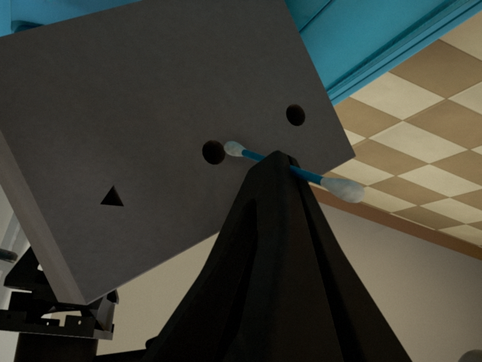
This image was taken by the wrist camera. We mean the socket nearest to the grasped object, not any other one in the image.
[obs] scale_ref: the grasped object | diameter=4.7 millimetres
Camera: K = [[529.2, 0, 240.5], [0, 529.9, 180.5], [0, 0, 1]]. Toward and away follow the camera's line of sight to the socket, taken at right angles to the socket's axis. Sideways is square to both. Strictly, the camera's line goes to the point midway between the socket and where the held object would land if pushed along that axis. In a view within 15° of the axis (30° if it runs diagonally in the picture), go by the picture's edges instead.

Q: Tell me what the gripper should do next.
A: Tilt the grasped object's rear end 17 degrees toward the top of the picture and 14 degrees further from the camera, pivoting on its leading end. Then push it straight in.
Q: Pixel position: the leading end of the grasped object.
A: (227, 146)
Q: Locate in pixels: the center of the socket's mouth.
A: (213, 152)
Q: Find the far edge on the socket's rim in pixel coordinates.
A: (223, 147)
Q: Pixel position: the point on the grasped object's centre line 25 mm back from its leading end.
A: (259, 158)
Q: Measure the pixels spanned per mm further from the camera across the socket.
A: 2.4
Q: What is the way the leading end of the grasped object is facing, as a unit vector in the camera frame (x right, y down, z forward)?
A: [-0.40, -0.20, 0.90]
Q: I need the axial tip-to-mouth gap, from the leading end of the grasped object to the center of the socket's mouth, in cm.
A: 1.05
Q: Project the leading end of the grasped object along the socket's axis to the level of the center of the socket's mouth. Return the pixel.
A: (214, 153)
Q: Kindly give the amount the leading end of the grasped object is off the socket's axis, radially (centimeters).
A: 0.06
